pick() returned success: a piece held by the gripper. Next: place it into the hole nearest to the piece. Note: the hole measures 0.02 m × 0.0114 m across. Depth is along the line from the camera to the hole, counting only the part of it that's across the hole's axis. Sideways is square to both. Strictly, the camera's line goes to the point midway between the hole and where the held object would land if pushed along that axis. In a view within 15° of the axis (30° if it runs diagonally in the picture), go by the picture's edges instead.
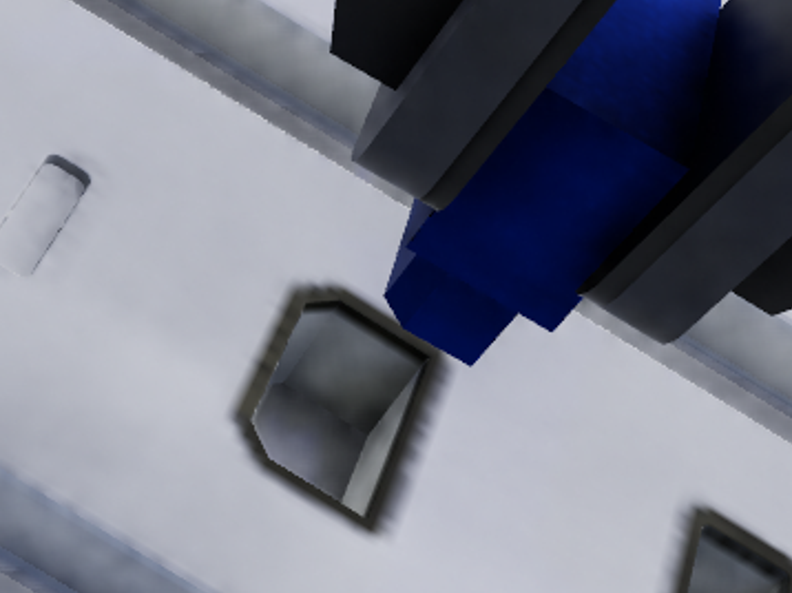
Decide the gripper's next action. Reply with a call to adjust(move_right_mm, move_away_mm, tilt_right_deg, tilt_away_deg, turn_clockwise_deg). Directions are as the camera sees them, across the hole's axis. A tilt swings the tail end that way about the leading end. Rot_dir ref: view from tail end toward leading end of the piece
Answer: adjust(-0.4, 2.5, -1, 0, 4)

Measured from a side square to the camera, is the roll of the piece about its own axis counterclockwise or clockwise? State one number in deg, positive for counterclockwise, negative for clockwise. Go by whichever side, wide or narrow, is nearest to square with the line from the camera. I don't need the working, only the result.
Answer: 15

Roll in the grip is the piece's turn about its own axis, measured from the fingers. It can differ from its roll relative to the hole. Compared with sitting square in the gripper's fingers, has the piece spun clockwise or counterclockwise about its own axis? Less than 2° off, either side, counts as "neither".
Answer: neither
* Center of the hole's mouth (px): [340, 396]
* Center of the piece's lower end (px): [445, 268]
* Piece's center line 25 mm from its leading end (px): [626, 41]
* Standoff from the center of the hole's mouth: 19 mm
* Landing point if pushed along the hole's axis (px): [330, 416]
